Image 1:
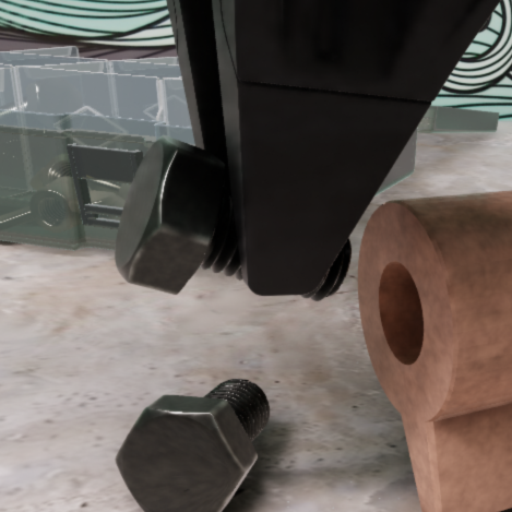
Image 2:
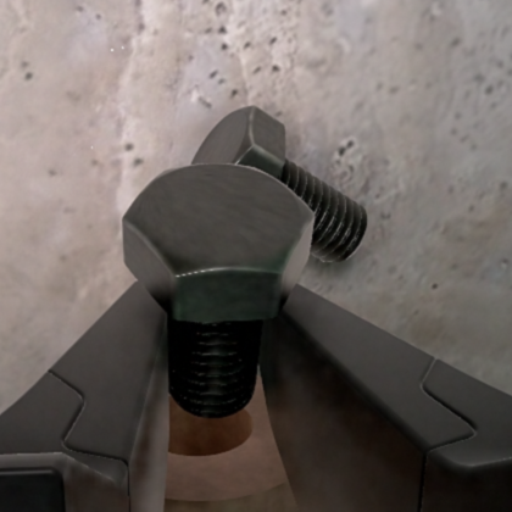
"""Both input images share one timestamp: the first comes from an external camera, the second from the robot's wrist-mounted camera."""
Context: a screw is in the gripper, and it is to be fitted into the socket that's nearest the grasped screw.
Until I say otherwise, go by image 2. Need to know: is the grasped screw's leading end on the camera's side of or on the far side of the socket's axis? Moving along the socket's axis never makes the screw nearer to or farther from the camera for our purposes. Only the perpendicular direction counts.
Camera's side
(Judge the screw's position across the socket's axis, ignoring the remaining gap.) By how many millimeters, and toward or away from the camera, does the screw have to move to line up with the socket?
10 mm away from the camera.
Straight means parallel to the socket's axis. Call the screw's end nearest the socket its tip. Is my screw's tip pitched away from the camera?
Yes.
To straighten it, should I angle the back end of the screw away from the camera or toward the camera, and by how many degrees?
Away from the camera, 23.3 degrees
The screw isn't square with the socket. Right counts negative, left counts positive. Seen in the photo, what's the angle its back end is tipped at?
-2.3°
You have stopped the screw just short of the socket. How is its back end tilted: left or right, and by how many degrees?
Right, 2.3°
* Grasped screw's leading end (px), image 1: (333, 265)
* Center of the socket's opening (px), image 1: (399, 313)
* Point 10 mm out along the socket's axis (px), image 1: (349, 321)
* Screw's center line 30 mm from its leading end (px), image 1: (163, 212)
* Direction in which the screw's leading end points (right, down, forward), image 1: [0.79, 0.25, 0.56]
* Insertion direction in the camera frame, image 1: [0.87, -0.13, 0.47]
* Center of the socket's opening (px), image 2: (194, 422)
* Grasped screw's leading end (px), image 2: (210, 384)
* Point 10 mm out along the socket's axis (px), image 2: (193, 367)
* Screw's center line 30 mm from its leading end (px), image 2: (219, 232)
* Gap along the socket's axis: 12 mm
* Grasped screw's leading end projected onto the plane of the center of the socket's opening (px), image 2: (211, 457)
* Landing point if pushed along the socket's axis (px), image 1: (396, 258)
